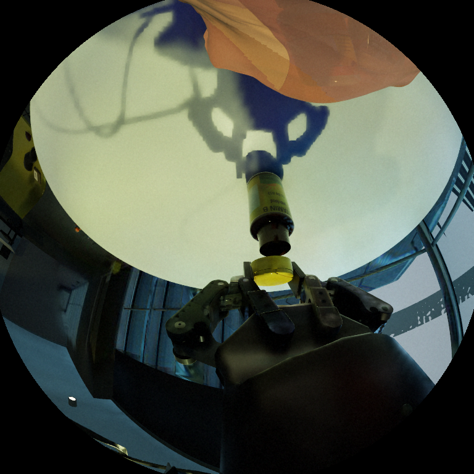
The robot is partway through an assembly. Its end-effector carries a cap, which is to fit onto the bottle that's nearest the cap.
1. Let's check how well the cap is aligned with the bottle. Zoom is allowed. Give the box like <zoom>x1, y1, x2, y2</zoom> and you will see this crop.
<zoom>230, 200, 330, 300</zoom>
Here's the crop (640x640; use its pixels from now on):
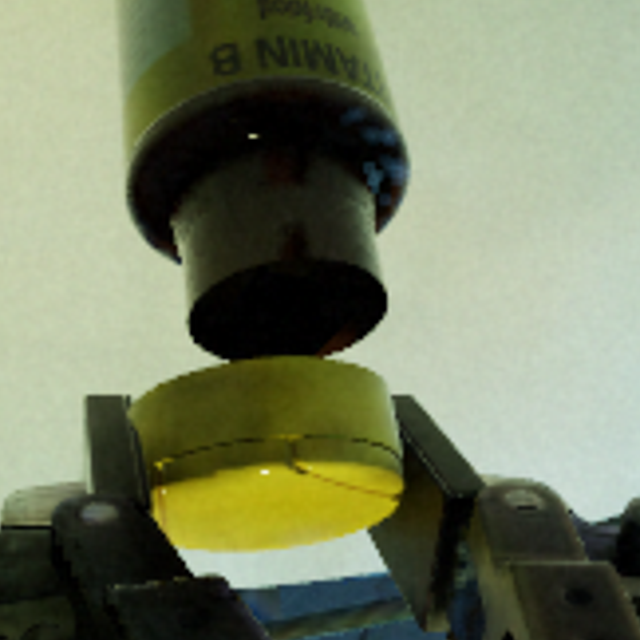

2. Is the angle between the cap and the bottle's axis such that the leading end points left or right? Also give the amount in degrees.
right, 0.8 degrees

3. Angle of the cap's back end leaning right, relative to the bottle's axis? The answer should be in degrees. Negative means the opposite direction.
-0.8

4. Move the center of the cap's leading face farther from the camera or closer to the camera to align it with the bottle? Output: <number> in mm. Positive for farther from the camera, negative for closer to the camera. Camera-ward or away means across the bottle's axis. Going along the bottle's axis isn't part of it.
1.8

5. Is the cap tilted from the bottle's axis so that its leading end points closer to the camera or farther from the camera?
closer

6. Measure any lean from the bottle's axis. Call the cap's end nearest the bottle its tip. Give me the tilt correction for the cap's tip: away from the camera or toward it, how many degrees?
Away from the camera, 5.2°
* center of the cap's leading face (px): (259,411)
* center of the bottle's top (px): (288,316)
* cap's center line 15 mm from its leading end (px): (268,508)
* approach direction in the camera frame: [0.00, -0.81, 0.59]
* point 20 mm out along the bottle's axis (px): (303,431)

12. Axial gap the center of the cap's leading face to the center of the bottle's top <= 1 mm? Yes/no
no
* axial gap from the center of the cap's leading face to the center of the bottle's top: 16.7 mm
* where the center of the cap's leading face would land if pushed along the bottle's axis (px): (248,316)
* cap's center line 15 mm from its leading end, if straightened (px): (268,505)
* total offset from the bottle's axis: 6.5 mm
